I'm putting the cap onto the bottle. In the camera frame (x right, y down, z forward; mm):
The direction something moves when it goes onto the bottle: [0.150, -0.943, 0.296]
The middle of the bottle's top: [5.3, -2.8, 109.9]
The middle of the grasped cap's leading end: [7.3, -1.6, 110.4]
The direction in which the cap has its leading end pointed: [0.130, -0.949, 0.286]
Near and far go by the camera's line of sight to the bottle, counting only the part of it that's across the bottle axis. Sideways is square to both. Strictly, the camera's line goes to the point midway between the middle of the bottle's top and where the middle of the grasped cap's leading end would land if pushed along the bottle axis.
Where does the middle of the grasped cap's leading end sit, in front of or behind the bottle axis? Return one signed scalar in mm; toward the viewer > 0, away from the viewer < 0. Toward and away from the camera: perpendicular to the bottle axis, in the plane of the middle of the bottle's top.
-0.9

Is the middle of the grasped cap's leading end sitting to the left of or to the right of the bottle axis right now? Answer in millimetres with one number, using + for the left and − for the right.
-2.1

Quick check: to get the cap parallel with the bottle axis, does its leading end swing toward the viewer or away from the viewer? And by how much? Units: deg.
1° away

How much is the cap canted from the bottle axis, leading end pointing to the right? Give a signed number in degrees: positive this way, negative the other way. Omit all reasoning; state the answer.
-1
